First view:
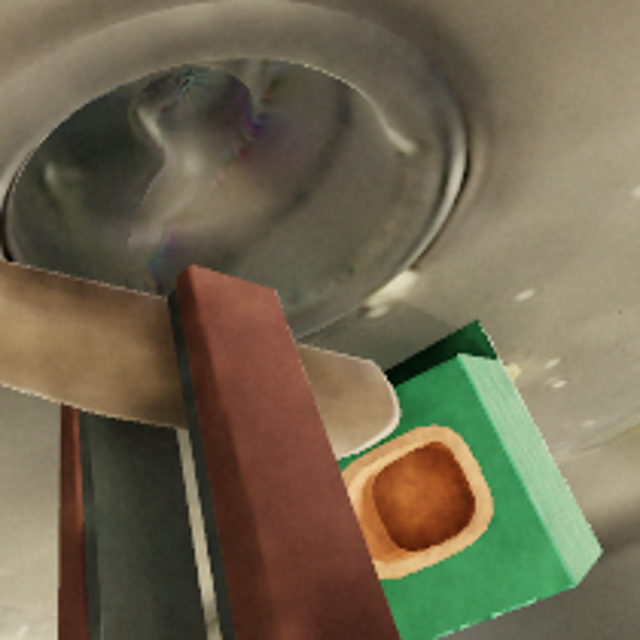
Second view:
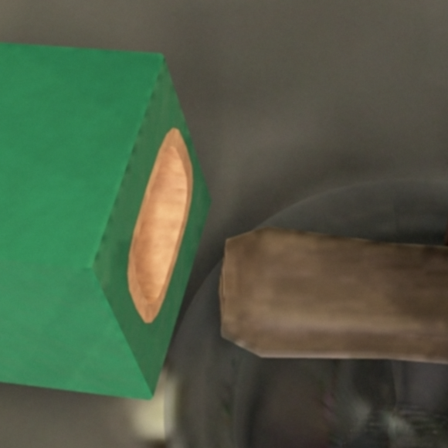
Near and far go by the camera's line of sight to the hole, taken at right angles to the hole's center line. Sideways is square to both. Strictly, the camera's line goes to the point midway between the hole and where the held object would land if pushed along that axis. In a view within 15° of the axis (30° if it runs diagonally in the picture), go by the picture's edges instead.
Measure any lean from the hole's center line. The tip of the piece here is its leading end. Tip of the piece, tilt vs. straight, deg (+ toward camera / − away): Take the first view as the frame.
14°
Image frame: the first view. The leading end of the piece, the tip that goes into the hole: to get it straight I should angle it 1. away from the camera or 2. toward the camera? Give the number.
1
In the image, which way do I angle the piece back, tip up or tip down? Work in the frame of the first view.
Tip up
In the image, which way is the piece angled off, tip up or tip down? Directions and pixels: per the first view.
Tip down
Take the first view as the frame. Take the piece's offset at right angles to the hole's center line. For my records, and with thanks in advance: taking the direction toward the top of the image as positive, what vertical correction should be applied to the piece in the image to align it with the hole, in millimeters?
-17 mm
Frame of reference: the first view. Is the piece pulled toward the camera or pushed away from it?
pushed
